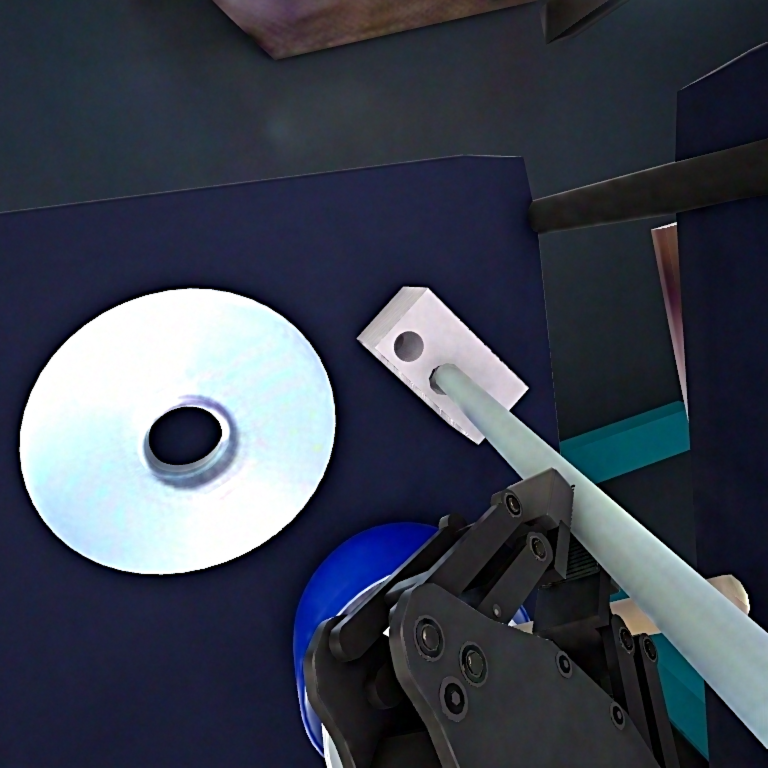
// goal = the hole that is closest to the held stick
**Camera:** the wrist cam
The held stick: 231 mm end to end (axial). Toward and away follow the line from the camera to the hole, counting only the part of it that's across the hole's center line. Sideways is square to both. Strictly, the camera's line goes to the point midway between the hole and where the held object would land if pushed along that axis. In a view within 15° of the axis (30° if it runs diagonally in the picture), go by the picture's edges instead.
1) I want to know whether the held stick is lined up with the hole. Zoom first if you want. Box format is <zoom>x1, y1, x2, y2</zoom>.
<zoom>420, 320, 520, 420</zoom>
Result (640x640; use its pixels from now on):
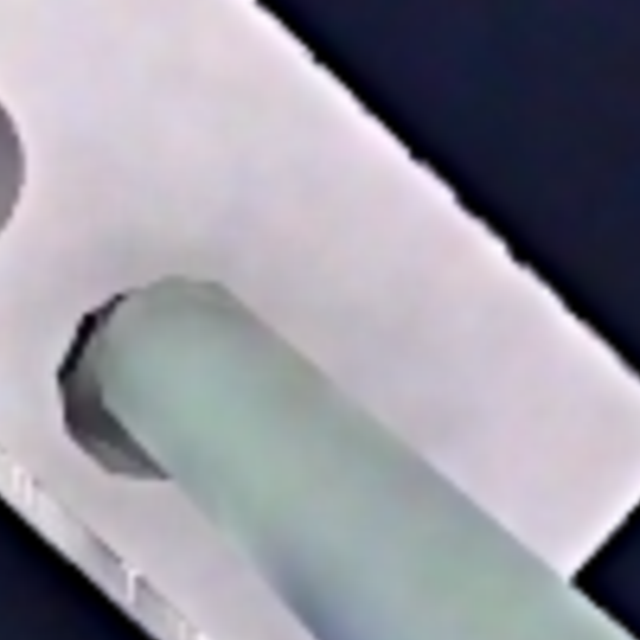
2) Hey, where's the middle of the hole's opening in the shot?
(153, 382)
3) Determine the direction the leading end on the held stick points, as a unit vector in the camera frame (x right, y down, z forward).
[-0.13, -0.23, 0.96]
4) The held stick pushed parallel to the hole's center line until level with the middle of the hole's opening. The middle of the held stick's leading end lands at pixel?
(151, 347)
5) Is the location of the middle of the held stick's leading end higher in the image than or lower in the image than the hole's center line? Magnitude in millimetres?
2.3 mm higher
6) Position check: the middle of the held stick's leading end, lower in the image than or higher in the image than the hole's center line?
higher
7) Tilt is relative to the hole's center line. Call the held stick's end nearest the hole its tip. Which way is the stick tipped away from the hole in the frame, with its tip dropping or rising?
rising
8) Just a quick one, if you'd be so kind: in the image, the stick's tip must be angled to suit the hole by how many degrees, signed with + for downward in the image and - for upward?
+6°
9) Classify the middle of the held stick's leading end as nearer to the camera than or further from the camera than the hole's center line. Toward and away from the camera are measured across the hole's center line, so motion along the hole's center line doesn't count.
nearer
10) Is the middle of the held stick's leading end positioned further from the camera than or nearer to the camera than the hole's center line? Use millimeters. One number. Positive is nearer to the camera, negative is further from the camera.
1.4
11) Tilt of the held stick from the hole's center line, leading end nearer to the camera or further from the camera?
further
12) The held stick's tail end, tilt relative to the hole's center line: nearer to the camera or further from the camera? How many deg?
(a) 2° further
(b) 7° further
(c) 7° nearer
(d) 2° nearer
d
